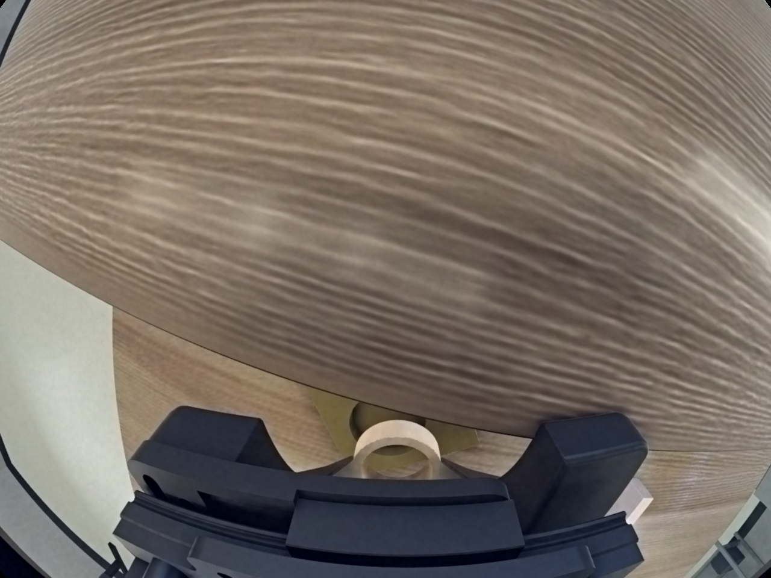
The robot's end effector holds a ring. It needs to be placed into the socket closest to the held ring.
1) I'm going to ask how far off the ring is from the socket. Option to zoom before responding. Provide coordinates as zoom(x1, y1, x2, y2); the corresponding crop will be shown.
zoom(320, 320, 490, 490)
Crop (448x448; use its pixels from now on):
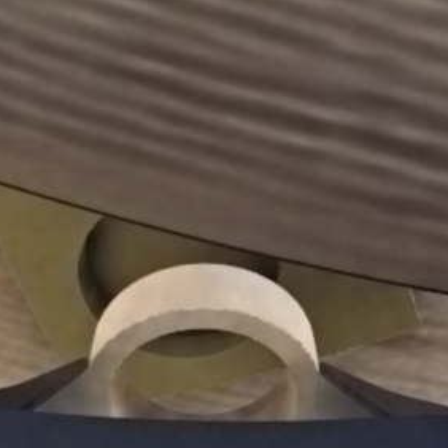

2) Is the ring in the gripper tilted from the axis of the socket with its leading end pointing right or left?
left

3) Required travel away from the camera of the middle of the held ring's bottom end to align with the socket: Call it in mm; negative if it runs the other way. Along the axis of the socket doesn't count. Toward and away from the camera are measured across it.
6.4

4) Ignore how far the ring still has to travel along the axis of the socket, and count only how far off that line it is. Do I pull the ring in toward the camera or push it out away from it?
Push it out away from the camera, 6.4 mm.

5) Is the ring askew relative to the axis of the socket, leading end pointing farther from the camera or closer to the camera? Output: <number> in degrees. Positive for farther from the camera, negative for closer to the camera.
1

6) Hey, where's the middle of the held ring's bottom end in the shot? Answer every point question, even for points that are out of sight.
[203, 352]

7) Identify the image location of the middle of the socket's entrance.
[178, 279]

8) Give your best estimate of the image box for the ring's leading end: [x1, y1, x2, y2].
[94, 263, 313, 429]

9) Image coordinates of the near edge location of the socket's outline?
[189, 192]

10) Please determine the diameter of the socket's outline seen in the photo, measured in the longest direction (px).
203 px

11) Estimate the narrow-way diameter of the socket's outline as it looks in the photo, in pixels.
164 px

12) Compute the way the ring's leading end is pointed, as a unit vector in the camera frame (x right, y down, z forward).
[0.04, -0.15, 0.99]

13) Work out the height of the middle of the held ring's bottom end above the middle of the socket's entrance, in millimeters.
34.8 mm

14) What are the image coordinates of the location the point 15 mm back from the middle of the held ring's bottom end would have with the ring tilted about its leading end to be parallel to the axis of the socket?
[197, 401]

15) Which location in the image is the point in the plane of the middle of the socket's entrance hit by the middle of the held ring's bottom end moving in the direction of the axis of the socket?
[213, 260]

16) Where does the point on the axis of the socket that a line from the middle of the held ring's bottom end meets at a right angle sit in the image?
[161, 371]
